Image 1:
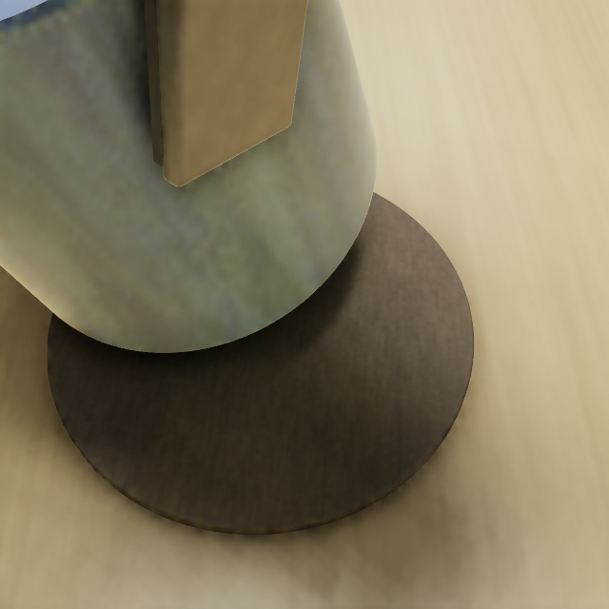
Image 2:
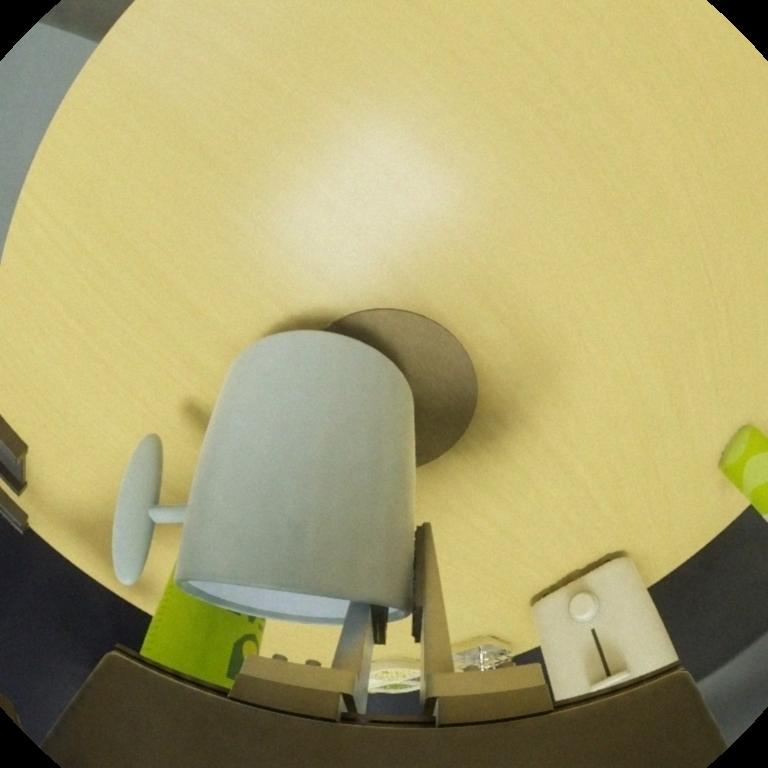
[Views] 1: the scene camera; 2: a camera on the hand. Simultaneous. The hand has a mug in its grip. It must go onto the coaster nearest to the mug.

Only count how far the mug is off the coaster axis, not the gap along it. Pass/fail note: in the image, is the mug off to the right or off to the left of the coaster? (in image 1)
Off to the left
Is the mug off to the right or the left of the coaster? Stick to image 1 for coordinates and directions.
It's off to the left.
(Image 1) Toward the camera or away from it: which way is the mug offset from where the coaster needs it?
Away
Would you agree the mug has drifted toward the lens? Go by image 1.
No
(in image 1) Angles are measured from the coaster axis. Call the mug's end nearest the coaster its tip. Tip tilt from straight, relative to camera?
10.0° away from the camera.
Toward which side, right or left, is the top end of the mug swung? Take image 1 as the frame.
left
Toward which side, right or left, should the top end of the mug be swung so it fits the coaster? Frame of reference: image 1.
right
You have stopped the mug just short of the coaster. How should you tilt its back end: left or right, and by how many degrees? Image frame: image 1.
Right, 12.4°
